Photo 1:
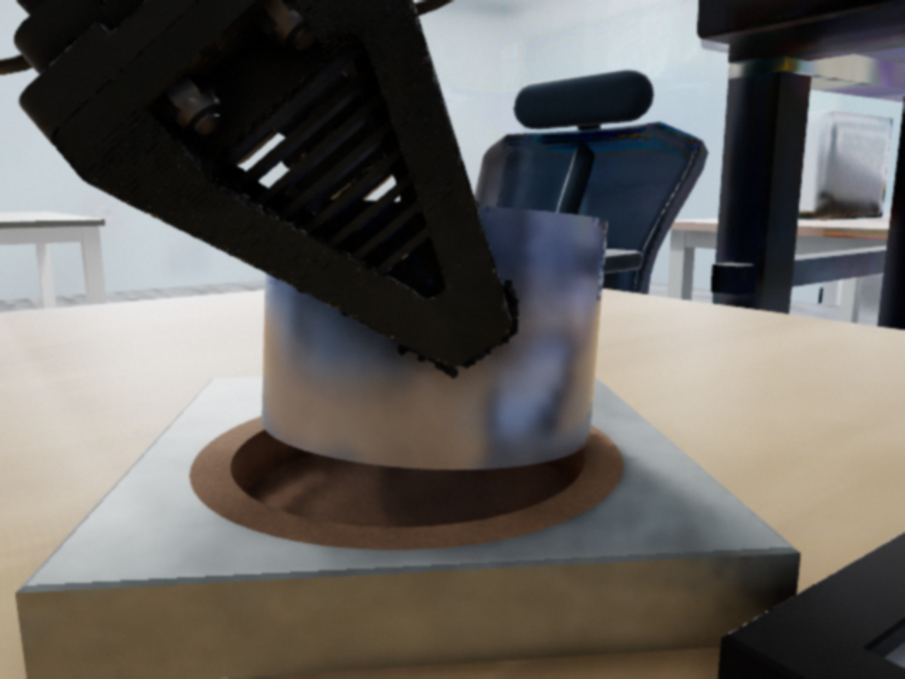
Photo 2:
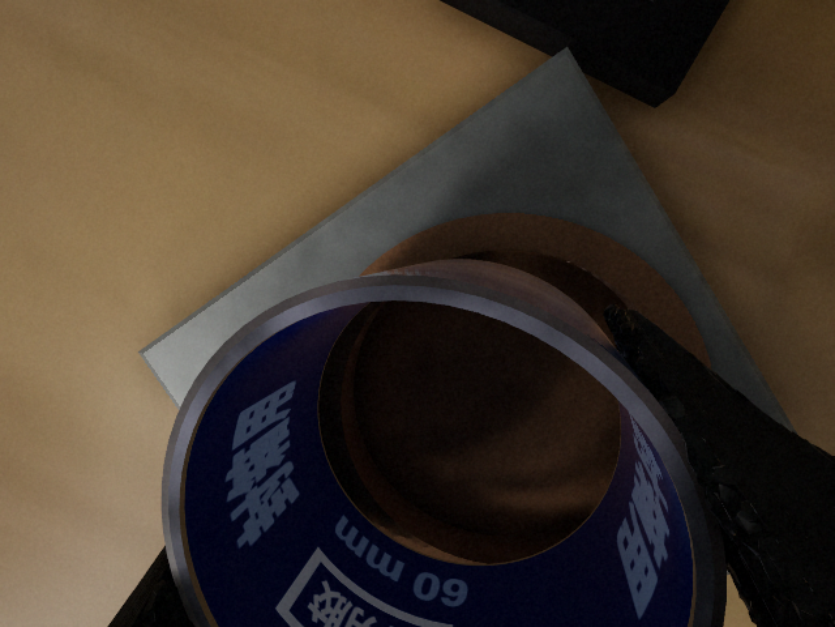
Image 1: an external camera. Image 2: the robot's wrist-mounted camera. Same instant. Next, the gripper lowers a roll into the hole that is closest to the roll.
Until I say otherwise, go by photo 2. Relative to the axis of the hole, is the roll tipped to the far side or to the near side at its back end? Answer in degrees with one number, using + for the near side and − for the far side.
0.9

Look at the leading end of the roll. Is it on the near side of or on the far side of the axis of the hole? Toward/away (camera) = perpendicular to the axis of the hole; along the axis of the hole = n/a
far side

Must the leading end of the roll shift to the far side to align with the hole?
no

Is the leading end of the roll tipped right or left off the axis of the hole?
right

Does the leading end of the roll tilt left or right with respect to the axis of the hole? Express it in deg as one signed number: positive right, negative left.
5.4
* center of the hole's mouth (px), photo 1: [410, 448]
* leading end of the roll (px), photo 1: [427, 420]
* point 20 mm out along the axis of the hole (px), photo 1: [409, 370]
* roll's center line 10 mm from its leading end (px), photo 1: [429, 382]
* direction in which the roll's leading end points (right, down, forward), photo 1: [-0.06, 0.99, 0.12]
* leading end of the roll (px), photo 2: [458, 424]
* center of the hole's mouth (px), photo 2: [501, 416]
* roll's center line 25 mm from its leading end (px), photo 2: [440, 471]
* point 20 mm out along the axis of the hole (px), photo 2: [504, 451]
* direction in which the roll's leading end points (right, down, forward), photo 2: [0.23, -0.15, 0.96]
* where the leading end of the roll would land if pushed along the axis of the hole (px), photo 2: [459, 418]
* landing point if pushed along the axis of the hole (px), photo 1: [427, 435]
